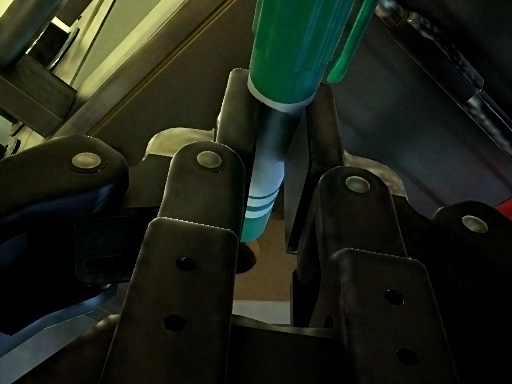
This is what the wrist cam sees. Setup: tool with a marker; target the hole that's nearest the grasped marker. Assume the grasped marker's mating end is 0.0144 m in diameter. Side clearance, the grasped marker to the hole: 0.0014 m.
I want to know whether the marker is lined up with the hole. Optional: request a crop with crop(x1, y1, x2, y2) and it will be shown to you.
crop(150, 120, 340, 310)
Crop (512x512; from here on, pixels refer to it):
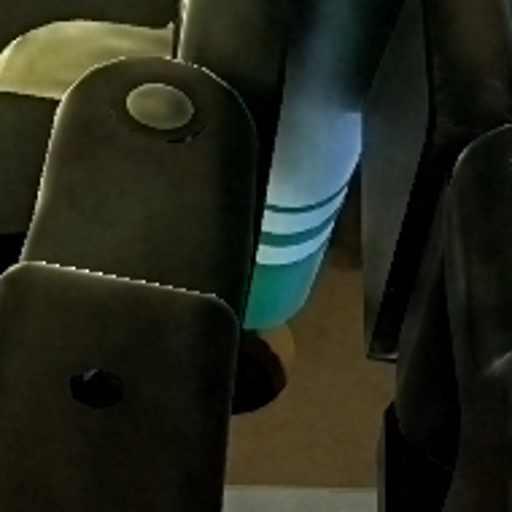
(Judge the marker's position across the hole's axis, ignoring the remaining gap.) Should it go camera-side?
Yes.
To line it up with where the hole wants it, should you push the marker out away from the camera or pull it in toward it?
Pull in
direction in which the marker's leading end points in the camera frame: [-0.12, 0.39, 0.91]
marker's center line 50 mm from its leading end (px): (304, 87)
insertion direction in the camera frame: [-0.13, 0.46, 0.88]
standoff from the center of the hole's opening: 14.5 mm
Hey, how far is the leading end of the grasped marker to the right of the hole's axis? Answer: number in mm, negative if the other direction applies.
0.3
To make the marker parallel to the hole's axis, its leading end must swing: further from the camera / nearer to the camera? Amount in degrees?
nearer, 4.2°
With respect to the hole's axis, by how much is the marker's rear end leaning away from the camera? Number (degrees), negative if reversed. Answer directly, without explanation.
-4.2
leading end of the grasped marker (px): (252, 274)
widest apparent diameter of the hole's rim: 135 px
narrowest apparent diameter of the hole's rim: 124 px
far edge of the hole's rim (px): (244, 291)
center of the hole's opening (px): (228, 350)
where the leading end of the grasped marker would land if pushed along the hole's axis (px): (239, 320)
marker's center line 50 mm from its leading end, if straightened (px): (312, 55)
